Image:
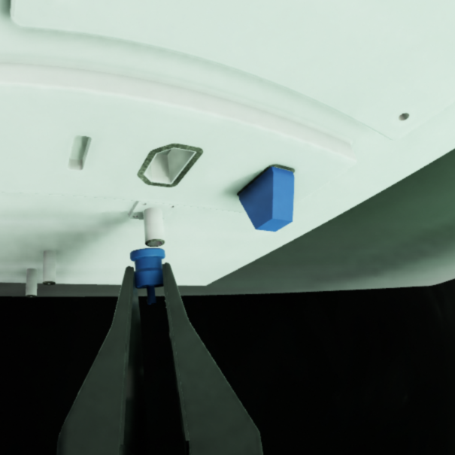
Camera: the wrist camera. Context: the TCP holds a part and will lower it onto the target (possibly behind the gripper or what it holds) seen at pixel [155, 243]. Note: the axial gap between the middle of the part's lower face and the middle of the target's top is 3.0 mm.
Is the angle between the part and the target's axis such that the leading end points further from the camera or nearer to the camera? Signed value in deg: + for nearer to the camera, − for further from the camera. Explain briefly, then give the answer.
Leading end at [147, 251]
20 mm back along its center line: [151, 299]
If it were straight, that would be at [150, 298]
The difference has a component of 1.3 px further from the camera
At about 0.46 px/mm, that's 1.3 / 0.46 = 2.8 mm
Its tail end leans asin(2.8 / 20) = 8° that way, so its leading end points nearer to the camera
=> 8

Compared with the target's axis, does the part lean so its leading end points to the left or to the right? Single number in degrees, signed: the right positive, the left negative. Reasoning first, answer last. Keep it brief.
Leading end at [147, 251]
20 mm back along its center line: [151, 299]
If it were straight, that would be at [150, 298]
The difference has a component of 0.9 px to the right
At about 2.47 px/mm, that's 0.9 / 2.47 = 0.4 mm
Its tail end leans asin(0.4 / 20) = 1° that way, so its leading end points to the left
=> -1
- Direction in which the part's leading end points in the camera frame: [-0.09, -0.99, 0.14]
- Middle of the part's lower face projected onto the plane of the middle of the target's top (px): [146, 244]
